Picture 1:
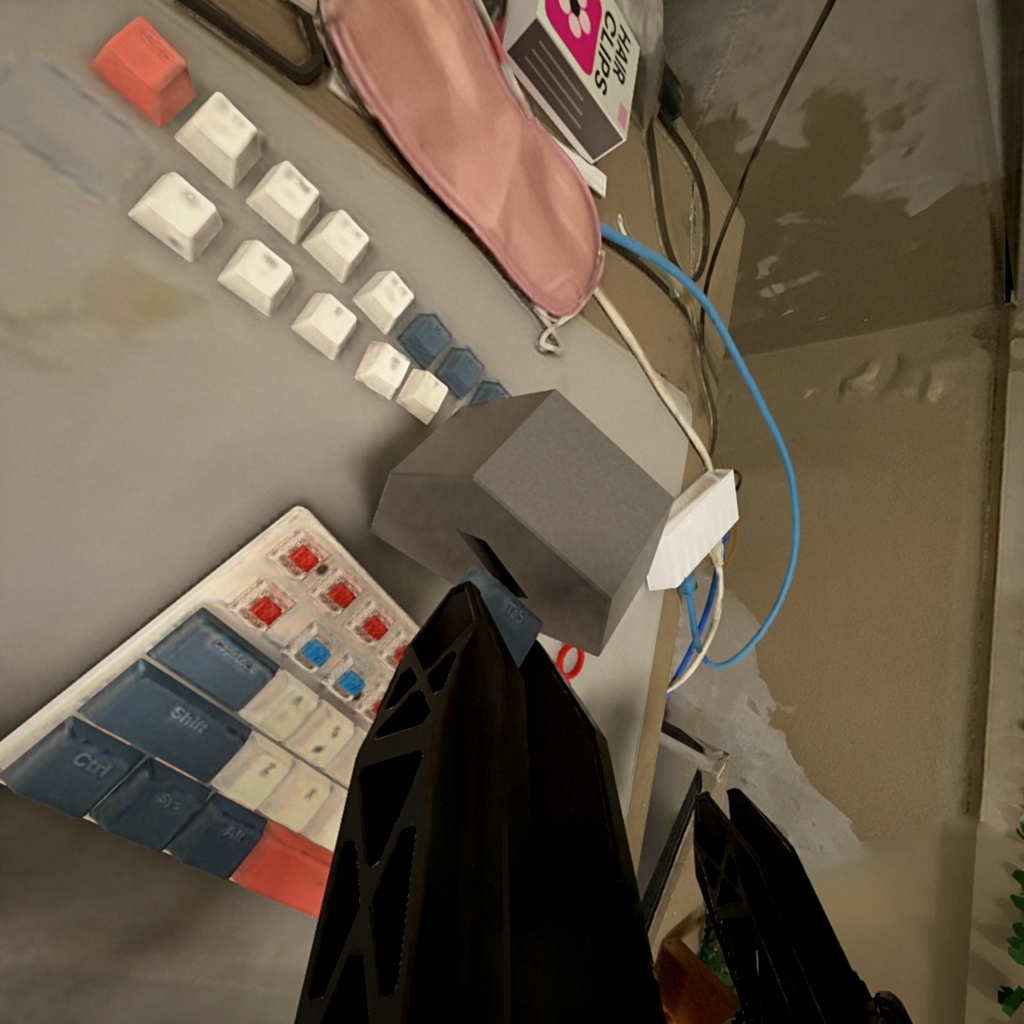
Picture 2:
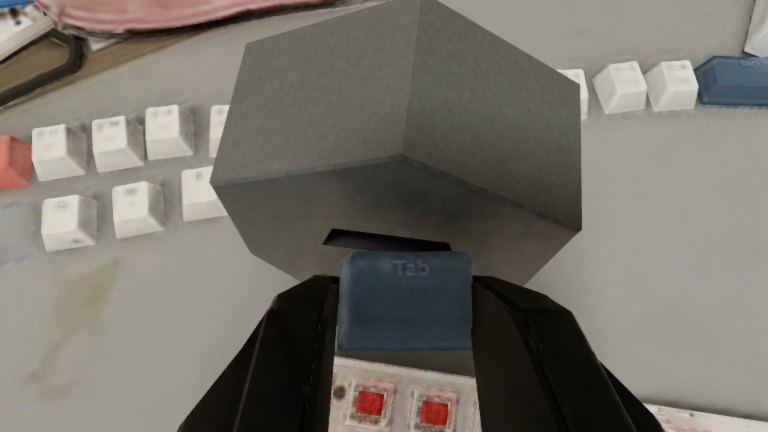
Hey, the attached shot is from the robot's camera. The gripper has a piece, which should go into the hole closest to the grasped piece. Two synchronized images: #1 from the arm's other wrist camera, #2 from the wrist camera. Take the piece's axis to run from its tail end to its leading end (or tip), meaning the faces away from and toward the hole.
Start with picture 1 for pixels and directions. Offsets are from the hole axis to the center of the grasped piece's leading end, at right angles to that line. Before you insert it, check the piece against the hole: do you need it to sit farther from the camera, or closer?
Farther

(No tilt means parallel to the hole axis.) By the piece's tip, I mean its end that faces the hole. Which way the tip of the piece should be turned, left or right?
It should be turned to the right.

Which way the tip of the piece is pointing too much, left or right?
It points too much to the left.

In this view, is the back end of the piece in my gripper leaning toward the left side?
No

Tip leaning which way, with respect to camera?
Toward the camera.

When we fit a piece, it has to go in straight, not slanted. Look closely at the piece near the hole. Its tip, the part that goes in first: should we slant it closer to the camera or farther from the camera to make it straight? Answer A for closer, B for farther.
B

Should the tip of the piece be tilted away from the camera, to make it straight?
Yes

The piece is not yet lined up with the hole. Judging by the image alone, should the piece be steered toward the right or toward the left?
Toward the left

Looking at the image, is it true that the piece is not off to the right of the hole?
No

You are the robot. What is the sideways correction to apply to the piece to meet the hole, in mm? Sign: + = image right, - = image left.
-8.7 mm
